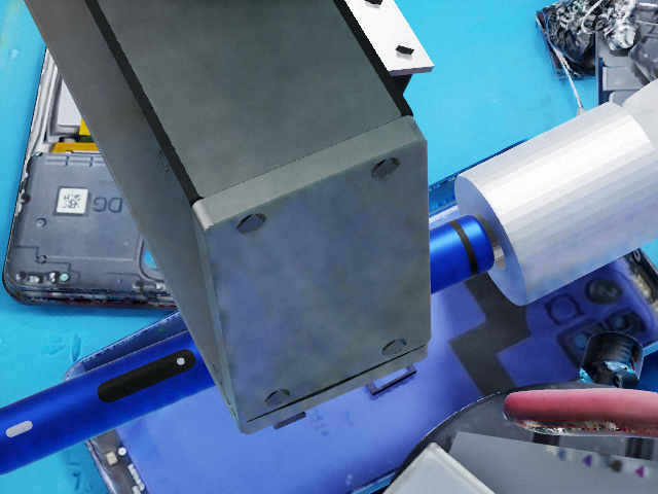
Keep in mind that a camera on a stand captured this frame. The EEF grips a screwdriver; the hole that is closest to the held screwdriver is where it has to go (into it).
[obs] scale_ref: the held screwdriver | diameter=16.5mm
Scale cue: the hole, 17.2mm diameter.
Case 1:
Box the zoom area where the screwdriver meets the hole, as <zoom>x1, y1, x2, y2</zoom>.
<zoom>420, 150, 560, 290</zoom>
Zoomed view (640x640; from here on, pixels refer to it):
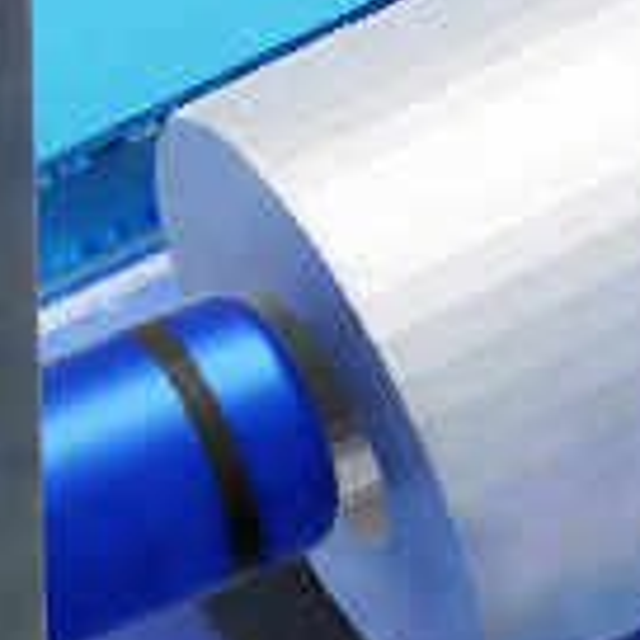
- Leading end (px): [289, 408]
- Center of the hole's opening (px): [316, 415]
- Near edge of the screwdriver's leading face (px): [322, 392]
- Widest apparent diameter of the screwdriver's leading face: 273 px
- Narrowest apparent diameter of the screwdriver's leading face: 71 px
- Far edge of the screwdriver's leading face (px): [258, 424]
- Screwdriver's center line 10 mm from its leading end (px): [137, 472]
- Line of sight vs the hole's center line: 76°
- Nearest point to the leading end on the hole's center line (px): [269, 438]
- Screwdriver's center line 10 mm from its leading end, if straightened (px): [141, 482]
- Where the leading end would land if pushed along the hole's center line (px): [337, 385]

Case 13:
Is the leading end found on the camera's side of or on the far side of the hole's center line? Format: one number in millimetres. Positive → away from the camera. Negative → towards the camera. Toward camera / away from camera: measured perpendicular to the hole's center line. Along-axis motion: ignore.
-7.6

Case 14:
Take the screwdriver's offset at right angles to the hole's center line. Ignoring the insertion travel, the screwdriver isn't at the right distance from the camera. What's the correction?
Move it farther from the camera.

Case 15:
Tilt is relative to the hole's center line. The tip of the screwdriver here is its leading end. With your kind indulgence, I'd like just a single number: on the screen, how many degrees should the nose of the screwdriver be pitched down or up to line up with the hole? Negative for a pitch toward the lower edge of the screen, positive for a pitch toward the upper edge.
+4°
